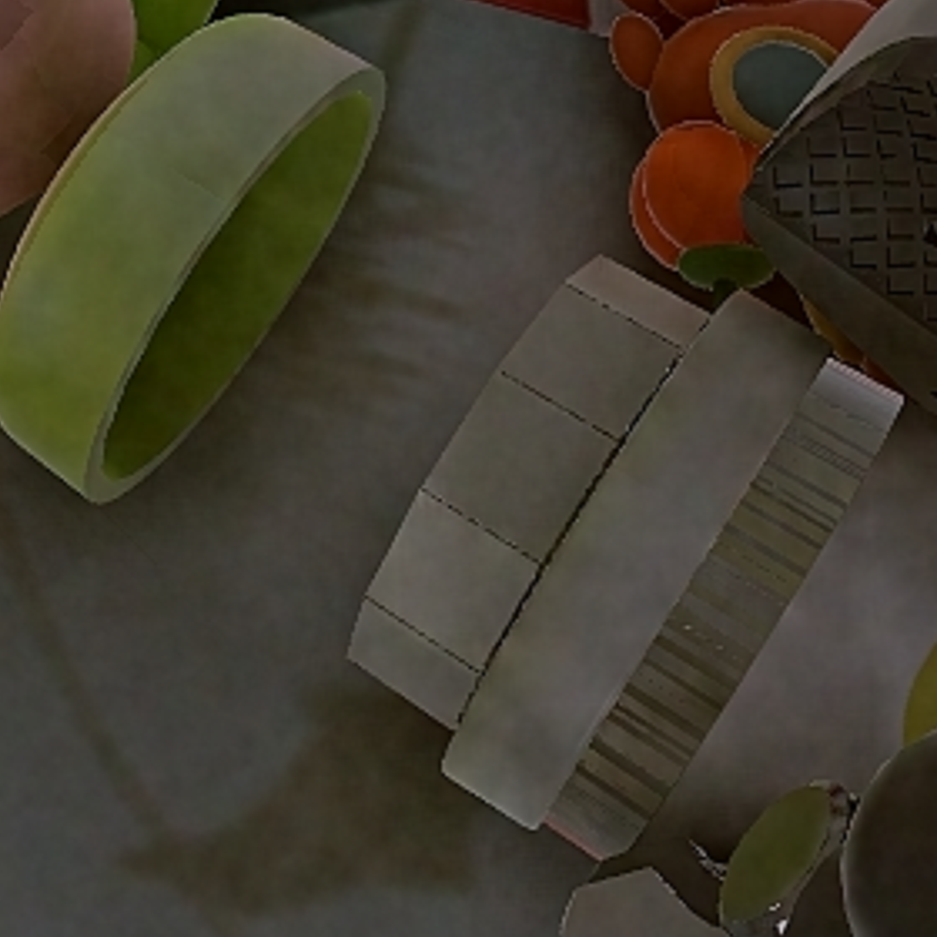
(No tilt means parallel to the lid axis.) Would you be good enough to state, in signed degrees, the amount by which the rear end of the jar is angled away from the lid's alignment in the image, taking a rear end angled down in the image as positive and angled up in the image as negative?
-2°
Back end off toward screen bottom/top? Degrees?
Toward screen top, 2°
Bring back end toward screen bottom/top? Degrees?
Toward screen bottom, 2°
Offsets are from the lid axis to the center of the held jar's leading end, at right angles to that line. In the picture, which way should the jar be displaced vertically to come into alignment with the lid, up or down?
Up
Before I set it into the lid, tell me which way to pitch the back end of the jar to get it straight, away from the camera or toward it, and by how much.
Away from the camera by 5°
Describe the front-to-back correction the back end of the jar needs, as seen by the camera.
Leaning away from the camera
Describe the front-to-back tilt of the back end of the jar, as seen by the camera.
Leaning toward the camera
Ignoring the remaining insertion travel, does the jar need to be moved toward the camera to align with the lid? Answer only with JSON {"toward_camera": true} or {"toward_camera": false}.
{"toward_camera": false}
